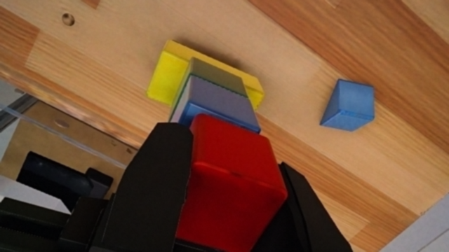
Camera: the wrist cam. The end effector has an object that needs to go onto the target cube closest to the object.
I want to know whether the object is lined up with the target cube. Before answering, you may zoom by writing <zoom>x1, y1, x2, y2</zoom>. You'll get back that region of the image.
<zoom>180, 32, 400, 252</zoom>
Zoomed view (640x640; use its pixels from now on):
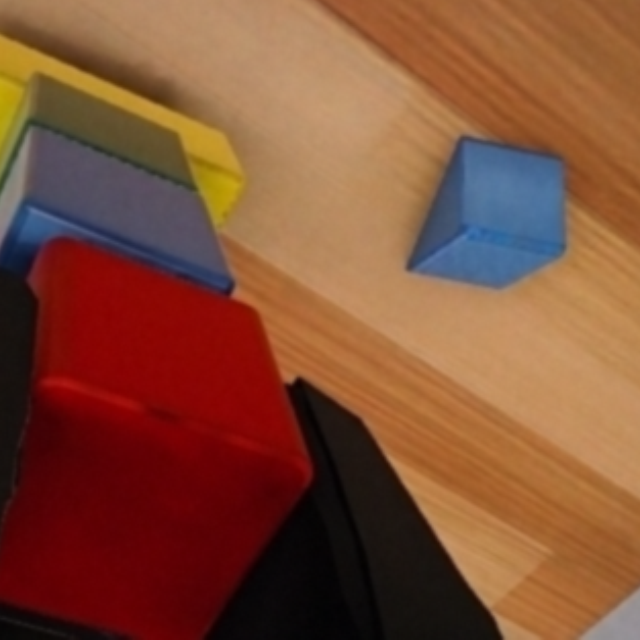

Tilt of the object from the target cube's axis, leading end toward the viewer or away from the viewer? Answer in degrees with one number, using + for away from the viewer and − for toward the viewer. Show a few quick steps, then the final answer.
Leading end at [114, 361]
20 mm back along its center line: [120, 463]
If it were straight, that would be at [122, 460]
The difference has a component of 2.9 px away from the viewer
At about 7.37 px/mm, that's 2.9 / 7.37 = 0.4 mm
Its rear end leans asin(0.4 / 20) = 1° that way, so its leading end points toward the viewer
=> -1

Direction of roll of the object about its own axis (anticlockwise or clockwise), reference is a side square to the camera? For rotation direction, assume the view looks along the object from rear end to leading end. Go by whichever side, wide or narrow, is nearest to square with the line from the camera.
Clockwise

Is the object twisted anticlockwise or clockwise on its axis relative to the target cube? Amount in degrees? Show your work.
Across its leading end, its midline runs from [5, 323] to [217, 397]
Matched to the target cube, that would run from [5, 322] to [216, 398]
So it's rolled about 1° anticlockwise
=> Anticlockwise, 1°

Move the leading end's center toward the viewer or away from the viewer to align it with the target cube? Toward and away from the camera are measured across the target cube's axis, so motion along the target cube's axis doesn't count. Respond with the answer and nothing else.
Toward

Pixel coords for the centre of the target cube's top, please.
[86, 337]

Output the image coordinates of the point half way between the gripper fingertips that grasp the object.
[118, 403]

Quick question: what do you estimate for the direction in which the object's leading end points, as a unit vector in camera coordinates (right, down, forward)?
[-0.05, -0.47, 0.88]

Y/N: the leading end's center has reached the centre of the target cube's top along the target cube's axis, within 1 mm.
Yes

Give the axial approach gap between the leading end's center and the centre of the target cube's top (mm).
0.4 mm

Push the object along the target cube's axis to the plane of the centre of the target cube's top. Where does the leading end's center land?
[114, 359]
